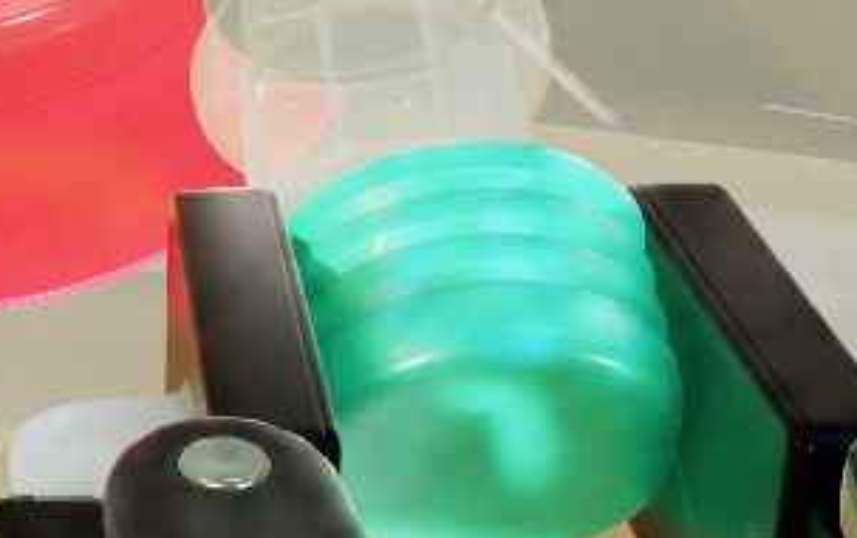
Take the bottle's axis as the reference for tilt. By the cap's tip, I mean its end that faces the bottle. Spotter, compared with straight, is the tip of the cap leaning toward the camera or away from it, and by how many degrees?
Toward the camera, 2°
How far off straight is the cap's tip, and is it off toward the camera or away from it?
2°, toward the camera
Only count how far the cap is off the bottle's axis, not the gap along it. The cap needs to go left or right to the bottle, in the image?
Left
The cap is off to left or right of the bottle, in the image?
Right
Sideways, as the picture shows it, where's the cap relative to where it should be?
Too far right
